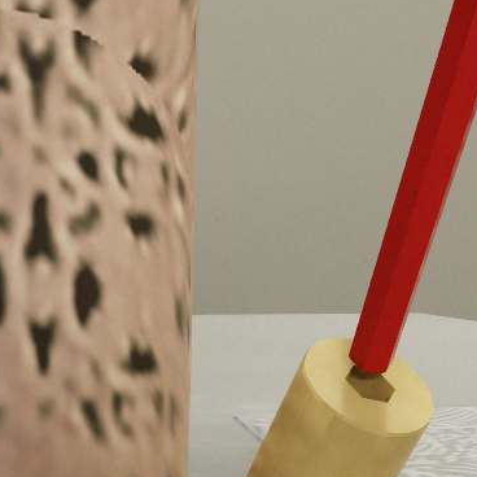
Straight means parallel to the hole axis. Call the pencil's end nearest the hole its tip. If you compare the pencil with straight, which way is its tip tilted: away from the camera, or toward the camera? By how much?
Away from the camera, 6.9 degrees
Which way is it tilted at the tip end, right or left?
right
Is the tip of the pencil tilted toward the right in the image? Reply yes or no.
yes
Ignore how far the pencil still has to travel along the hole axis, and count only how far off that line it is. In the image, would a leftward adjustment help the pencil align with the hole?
No
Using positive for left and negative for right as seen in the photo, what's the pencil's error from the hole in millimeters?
+2 mm
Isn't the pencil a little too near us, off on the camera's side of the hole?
No
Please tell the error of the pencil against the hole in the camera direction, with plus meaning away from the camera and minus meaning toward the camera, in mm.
+2 mm
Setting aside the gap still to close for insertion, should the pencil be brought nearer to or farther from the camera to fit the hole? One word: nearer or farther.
nearer
